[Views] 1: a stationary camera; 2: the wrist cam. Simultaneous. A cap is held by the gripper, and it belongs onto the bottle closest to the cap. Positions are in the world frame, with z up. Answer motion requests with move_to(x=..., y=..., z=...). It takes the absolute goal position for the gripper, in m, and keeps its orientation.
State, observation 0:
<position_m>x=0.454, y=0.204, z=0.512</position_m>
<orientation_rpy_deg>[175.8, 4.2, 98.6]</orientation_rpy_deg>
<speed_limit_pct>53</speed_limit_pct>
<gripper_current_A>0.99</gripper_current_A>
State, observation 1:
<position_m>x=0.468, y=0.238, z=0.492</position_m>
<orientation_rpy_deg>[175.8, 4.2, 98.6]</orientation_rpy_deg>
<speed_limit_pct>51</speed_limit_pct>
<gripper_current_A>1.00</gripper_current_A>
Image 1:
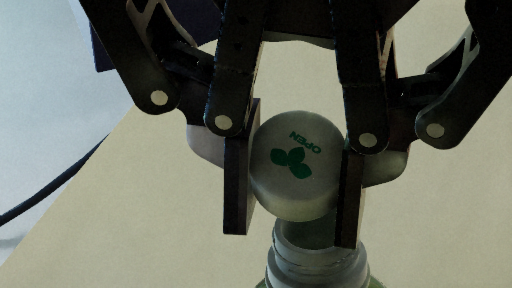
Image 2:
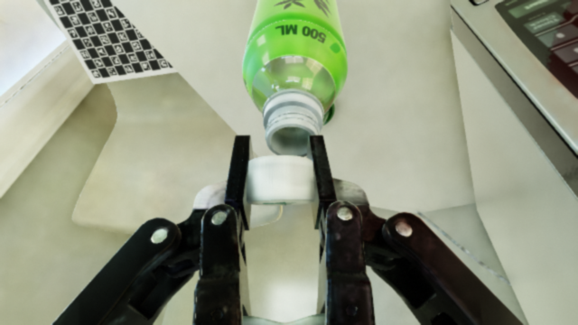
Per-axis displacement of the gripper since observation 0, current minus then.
x=0.014, y=0.034, z=-0.020

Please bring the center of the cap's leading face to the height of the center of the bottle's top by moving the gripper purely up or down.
move_to(x=0.468, y=0.238, z=0.476)
